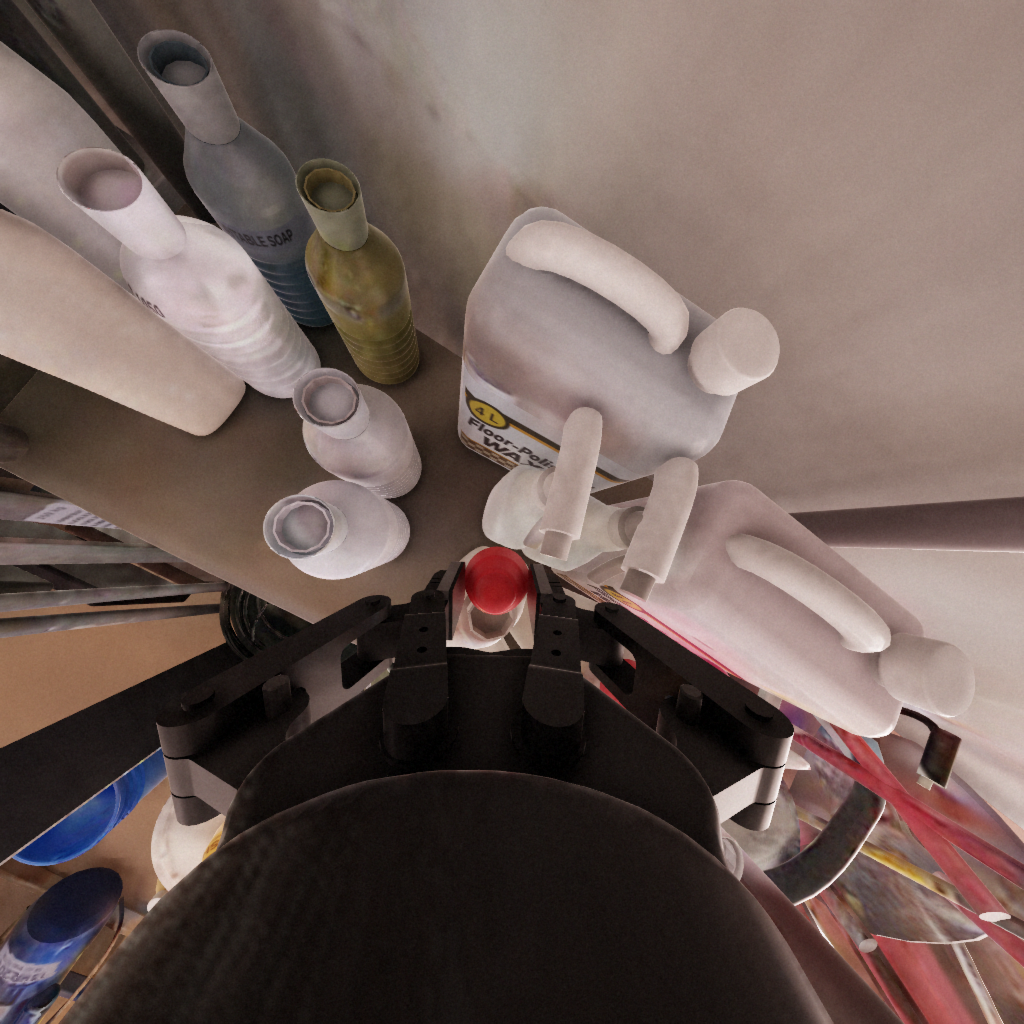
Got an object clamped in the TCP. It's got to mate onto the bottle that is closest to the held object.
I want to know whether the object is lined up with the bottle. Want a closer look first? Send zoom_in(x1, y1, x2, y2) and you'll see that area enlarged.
zoom_in(380, 490, 570, 680)
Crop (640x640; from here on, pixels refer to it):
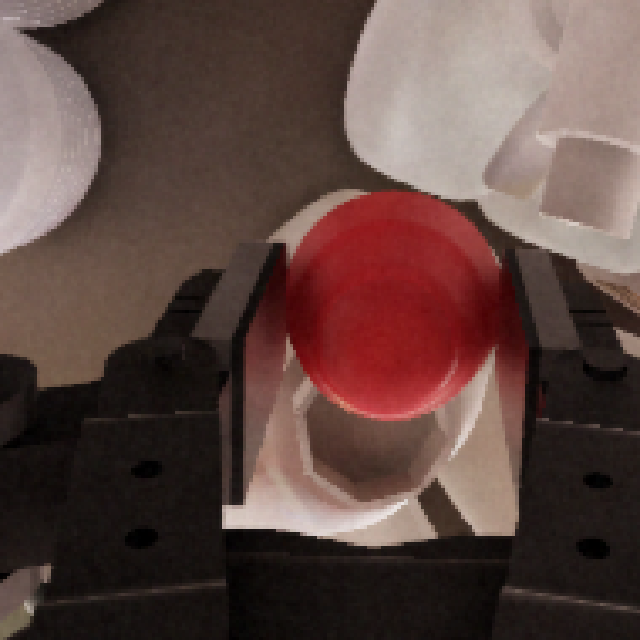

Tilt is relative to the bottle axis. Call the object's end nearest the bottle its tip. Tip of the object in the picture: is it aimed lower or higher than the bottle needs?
higher

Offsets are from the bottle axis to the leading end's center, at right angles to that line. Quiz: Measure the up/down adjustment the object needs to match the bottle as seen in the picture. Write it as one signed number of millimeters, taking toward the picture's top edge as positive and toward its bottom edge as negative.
-23.6 mm

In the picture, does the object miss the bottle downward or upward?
It misses upward in the picture.

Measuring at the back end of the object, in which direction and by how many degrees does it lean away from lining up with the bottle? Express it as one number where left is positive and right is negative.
+10°

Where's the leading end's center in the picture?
(393, 300)

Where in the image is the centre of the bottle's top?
(377, 426)

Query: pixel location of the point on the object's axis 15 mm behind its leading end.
(390, 320)

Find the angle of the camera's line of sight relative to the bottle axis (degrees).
16°

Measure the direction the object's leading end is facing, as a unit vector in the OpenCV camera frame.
[-0.02, 0.02, 1.00]

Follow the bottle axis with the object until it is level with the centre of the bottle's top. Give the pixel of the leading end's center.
(380, 287)

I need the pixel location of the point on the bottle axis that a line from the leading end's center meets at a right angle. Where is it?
(391, 452)
